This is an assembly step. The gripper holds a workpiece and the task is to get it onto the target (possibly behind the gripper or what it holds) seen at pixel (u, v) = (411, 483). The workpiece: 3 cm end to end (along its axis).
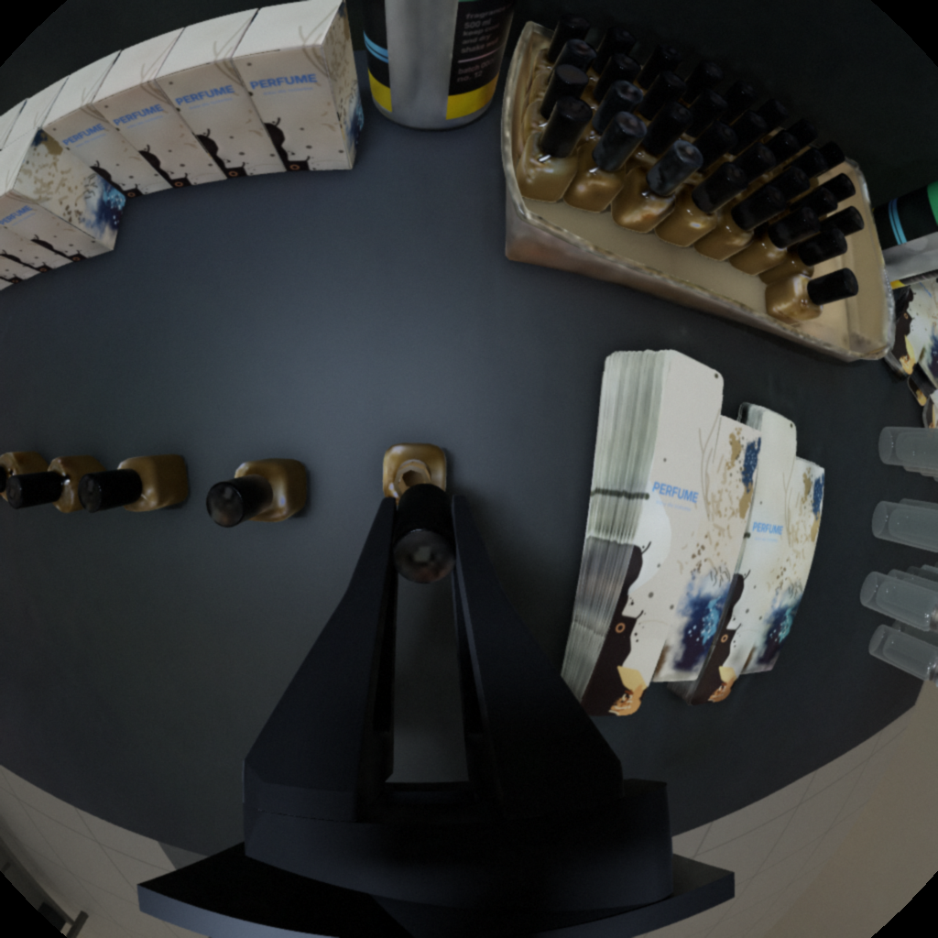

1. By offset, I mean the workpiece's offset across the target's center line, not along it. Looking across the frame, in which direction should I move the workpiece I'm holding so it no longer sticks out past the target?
To the left.
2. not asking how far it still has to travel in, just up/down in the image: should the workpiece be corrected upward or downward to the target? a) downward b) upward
b
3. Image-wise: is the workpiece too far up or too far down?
Too far down
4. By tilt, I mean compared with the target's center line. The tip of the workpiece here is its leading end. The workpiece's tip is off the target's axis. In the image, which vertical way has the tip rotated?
Up
